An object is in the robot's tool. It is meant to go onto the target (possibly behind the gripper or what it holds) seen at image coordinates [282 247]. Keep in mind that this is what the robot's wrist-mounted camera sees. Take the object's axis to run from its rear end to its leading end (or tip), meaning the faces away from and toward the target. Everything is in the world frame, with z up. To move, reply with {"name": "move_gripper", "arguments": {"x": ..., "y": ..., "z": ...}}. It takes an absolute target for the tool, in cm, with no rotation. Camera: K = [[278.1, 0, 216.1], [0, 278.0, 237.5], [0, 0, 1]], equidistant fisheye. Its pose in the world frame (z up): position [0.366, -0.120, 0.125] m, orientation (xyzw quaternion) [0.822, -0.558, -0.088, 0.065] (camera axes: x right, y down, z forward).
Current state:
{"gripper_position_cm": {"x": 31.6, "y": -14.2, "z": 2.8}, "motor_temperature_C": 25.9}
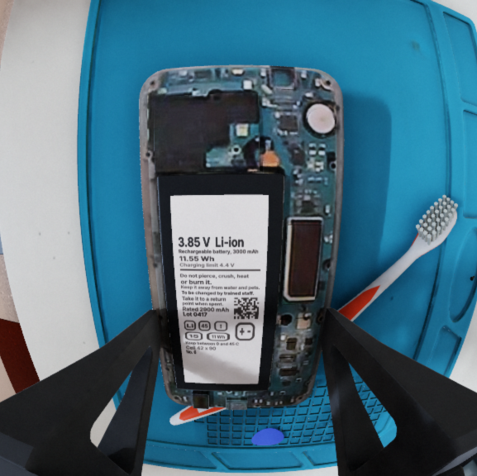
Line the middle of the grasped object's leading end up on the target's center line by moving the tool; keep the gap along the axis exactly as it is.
{"name": "move_gripper", "arguments": {"x": 32.5, "y": -15.8, "z": 2.8}}
